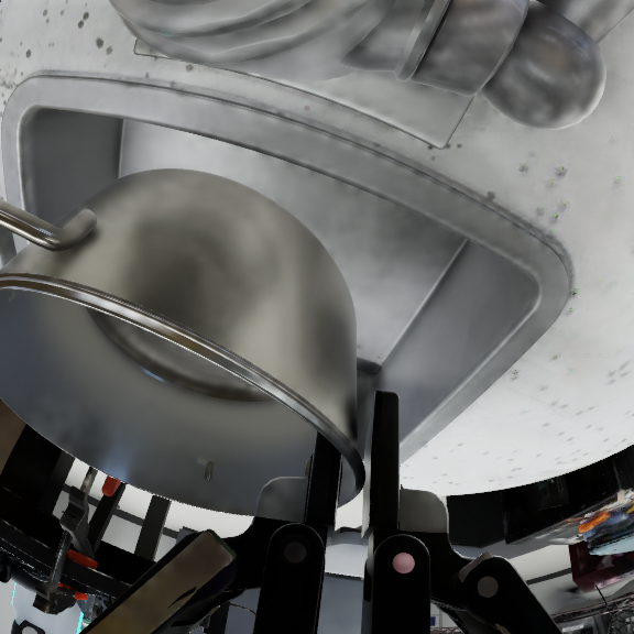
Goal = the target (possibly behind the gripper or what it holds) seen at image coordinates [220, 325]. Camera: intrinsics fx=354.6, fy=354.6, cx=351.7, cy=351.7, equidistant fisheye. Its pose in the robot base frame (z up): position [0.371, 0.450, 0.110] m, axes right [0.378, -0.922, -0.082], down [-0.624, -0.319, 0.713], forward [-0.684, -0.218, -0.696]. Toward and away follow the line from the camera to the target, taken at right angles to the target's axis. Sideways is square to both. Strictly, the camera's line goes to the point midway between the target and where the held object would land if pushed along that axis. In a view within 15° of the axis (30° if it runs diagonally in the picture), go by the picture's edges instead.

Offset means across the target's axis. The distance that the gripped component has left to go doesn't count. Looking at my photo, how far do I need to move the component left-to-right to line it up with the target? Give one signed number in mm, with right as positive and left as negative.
+11 mm

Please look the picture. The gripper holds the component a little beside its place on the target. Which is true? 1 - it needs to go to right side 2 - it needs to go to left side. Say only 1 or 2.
1

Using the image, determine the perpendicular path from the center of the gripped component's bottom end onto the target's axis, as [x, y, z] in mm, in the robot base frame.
[-19.0, -6.0, 0.0]

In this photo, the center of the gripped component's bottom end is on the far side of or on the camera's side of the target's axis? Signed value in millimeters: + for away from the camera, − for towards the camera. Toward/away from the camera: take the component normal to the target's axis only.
-17

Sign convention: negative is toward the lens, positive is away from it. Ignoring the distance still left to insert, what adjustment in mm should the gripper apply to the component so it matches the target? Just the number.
17

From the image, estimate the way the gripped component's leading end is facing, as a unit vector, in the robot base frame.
[0.07, 0.03, -1.00]

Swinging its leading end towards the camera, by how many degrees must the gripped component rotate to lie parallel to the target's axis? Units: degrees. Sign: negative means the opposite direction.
-4

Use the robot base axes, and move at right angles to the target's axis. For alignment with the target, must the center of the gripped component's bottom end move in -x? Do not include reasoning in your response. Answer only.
Yes

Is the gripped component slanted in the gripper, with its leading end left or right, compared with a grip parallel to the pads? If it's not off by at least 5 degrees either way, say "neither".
neither

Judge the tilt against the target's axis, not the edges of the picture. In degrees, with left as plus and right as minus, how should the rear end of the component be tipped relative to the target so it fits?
+3°

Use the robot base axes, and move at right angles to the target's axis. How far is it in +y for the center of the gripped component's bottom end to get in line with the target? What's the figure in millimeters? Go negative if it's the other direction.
-6

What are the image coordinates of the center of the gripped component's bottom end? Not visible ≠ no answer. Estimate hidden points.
x=204, y=303

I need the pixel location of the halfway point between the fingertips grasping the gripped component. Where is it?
x=358, y=408

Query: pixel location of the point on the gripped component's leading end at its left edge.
x=92, y=244

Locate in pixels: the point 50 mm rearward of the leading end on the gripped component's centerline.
x=153, y=416

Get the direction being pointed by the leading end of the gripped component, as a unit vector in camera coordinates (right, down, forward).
[0.08, -0.77, 0.64]

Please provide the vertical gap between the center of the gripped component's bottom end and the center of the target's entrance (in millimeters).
9 mm

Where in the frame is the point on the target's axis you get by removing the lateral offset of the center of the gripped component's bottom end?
x=213, y=340

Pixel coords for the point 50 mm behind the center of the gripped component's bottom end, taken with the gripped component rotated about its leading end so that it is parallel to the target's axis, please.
x=147, y=409

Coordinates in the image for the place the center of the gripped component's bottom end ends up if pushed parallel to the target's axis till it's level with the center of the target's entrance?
x=213, y=289
